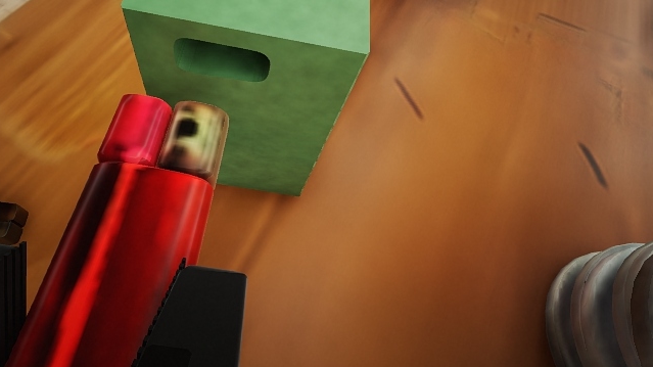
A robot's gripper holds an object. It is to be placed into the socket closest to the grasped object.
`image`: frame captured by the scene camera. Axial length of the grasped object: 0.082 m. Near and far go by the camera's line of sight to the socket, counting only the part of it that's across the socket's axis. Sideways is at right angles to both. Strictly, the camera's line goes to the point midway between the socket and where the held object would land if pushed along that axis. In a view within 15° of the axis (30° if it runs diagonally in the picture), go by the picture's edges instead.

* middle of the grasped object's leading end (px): [178, 110]
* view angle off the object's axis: 52°
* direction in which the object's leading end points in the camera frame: [0.09, -0.82, 0.57]
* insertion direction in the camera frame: [0.11, -0.87, 0.48]
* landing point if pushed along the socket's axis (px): [195, 52]
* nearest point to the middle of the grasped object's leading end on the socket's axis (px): [207, 119]
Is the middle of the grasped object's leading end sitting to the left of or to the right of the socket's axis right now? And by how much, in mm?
6.0 mm left
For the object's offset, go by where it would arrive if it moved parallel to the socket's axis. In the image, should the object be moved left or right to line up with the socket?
Right
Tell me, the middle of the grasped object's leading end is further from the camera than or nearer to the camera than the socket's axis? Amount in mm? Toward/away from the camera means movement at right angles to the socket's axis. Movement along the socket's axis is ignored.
0.3 mm nearer
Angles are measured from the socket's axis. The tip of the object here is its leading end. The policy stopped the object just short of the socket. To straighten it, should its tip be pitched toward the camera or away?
Its tip should be pitched toward the camera.
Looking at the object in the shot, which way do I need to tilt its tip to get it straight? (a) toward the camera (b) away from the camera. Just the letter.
a
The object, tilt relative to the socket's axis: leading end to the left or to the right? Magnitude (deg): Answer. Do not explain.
1° right
